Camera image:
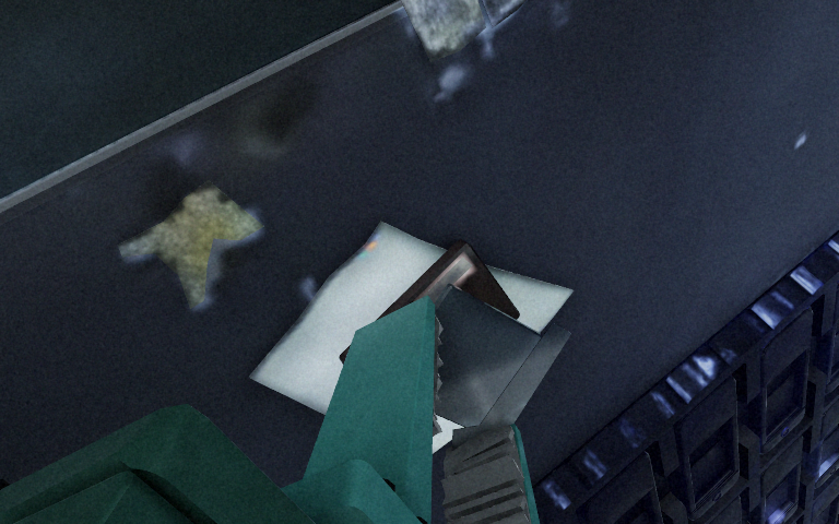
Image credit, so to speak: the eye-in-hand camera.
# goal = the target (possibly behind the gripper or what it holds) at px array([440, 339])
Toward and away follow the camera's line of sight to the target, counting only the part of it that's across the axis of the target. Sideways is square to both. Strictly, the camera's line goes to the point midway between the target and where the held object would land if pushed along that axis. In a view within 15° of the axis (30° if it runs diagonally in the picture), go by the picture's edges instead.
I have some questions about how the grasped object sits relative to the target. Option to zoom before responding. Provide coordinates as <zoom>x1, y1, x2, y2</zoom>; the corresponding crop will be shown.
<zoom>240, 130, 560, 450</zoom>
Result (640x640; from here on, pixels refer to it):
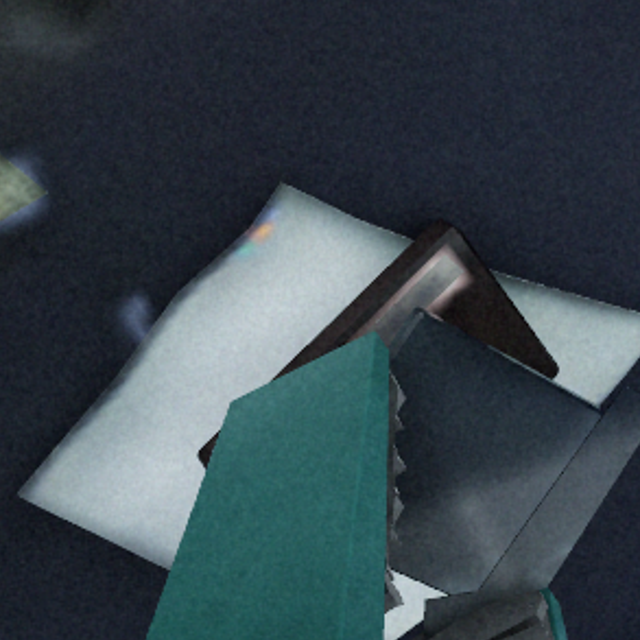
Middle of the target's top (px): (400, 419)
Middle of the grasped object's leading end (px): (441, 457)
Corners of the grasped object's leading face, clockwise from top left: (415, 303), (600, 405), (465, 594), (277, 511)
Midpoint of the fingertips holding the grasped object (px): (403, 512)
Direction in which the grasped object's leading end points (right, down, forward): [-0.20, -0.32, 0.93]
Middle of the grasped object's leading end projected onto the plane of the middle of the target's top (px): (399, 416)
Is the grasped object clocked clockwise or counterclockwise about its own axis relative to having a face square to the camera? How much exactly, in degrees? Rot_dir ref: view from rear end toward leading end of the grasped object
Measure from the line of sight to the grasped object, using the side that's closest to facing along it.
Counterclockwise, 30°
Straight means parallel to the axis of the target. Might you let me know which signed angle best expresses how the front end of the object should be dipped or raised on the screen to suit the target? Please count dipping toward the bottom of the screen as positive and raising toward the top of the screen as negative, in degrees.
+10°
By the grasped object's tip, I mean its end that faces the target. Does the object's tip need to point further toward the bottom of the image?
Yes
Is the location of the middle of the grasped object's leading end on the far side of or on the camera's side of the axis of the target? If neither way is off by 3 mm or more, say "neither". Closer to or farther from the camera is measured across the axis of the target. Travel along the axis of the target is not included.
neither
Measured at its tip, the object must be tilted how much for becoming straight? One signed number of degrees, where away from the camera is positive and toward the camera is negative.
-13°
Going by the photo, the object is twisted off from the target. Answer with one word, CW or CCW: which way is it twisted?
CCW
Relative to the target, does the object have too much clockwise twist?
No.
